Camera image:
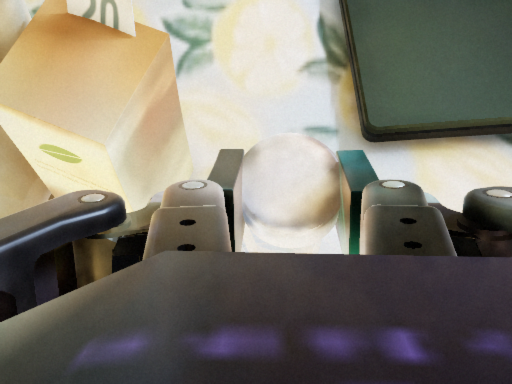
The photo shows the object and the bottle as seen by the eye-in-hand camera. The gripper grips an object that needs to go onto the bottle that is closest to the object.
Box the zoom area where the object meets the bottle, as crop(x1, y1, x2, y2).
crop(180, 130, 390, 340)
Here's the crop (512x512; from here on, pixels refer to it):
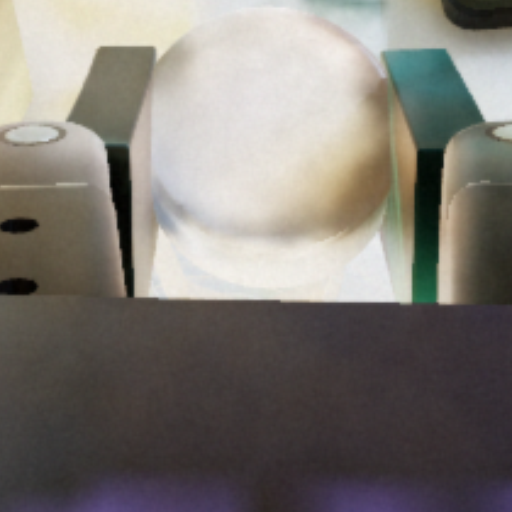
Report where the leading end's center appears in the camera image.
x=268, y=170
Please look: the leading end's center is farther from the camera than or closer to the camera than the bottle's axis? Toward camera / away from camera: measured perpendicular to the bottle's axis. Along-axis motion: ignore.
farther
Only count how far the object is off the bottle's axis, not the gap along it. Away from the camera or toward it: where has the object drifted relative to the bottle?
Away from it
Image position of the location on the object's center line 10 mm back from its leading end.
x=269, y=138
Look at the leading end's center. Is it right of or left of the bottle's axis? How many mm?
1.2 mm right
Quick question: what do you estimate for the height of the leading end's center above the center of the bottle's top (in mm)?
3.2
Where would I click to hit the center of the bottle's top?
x=249, y=221
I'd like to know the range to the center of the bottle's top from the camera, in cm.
16.3 cm
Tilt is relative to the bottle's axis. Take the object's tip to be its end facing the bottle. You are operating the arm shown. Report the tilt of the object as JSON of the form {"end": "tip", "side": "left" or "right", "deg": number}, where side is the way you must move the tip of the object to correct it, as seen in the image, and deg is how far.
{"end": "tip", "side": "left", "deg": 2.4}
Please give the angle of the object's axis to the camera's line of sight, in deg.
20.1
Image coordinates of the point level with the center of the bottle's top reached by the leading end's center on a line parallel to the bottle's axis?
x=266, y=182
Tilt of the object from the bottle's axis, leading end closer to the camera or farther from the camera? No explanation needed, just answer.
farther
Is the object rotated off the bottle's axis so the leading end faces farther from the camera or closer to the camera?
farther
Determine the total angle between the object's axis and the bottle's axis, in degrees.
5.1
